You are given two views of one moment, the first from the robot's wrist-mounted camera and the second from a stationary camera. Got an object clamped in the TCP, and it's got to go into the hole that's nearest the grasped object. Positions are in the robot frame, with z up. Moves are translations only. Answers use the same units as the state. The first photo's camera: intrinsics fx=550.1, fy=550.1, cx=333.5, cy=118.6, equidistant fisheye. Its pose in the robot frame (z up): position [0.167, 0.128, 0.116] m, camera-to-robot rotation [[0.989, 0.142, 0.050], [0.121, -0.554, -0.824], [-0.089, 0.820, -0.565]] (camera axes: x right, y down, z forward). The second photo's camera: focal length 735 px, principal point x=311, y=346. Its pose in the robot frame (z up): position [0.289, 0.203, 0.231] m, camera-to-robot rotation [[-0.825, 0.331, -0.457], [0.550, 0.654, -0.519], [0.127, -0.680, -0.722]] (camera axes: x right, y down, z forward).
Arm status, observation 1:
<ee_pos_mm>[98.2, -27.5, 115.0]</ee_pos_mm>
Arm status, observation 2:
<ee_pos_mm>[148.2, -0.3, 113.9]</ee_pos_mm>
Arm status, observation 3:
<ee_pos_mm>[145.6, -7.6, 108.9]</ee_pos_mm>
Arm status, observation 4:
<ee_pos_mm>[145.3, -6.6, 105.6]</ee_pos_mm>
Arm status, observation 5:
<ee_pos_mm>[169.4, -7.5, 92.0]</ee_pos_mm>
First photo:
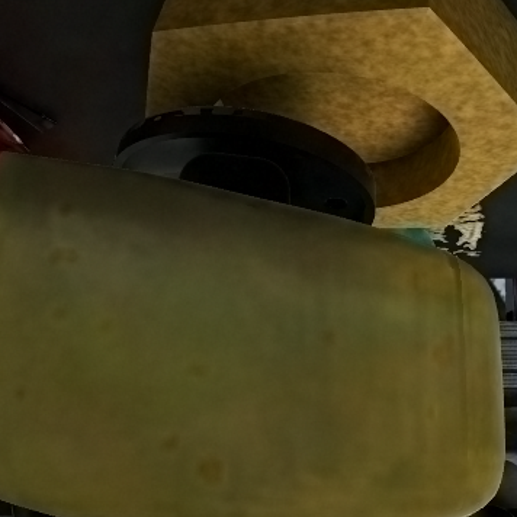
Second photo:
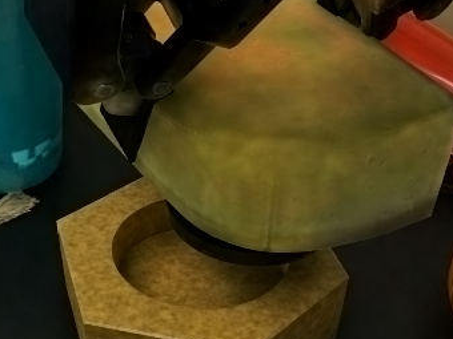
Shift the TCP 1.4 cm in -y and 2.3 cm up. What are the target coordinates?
[169.4, -21.5, 115.0]
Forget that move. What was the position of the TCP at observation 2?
[148.2, -0.3, 113.9]
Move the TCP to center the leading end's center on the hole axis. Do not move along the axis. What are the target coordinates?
[191.3, -8.5, 92.0]
